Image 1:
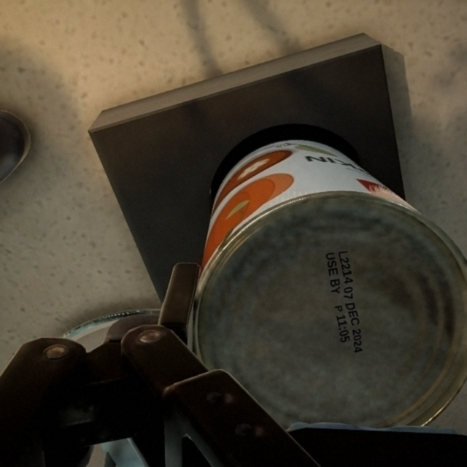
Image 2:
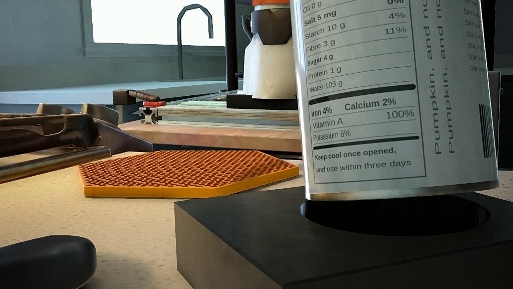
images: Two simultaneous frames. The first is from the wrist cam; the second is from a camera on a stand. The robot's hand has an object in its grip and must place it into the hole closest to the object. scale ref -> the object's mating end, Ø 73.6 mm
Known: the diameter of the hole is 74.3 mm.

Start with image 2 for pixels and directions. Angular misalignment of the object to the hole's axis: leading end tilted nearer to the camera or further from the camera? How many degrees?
Nearer, 10 deg

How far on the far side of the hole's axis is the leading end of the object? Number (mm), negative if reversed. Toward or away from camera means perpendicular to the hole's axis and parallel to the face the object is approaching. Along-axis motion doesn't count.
-5

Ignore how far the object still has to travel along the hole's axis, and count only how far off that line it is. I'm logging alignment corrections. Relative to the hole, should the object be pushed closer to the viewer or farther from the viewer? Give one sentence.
It should be pushed farther from the viewer.

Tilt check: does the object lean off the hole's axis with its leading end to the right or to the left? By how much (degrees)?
Right, 5 deg

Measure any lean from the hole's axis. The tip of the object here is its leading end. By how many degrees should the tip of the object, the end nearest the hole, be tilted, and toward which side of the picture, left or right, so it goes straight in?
5° to the left
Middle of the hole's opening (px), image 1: (290, 203)
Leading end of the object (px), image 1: (293, 222)
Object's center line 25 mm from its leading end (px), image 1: (299, 237)
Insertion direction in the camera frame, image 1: [-0.02, -0.47, 0.88]
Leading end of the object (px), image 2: (398, 193)
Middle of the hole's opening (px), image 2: (391, 208)
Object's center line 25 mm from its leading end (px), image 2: (393, 130)
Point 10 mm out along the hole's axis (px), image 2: (391, 184)
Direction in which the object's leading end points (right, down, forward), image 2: [0.08, 1.00, -0.06]
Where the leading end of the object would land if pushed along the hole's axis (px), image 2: (398, 212)
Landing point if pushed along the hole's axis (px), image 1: (291, 214)

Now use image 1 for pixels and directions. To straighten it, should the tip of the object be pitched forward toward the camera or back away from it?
The tip should be pitched forward toward the camera.

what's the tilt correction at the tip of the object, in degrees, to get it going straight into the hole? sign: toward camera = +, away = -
+12°
